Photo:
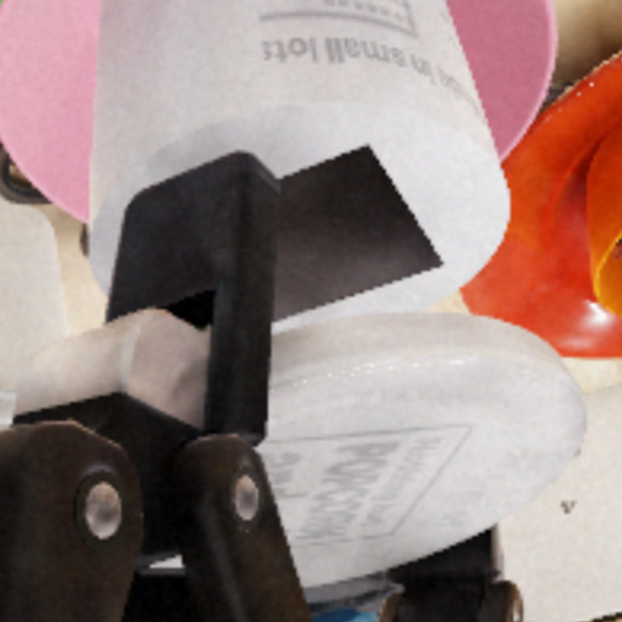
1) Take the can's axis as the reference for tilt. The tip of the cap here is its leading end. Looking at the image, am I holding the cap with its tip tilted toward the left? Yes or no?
Yes
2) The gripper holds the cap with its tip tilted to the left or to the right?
The tip is tilted to the left.
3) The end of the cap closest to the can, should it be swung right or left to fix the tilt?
It should be swung right.
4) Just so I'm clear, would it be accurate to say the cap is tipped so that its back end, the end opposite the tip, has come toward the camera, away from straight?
Yes
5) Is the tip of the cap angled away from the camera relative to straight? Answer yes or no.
yes
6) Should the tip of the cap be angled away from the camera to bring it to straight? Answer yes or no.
no
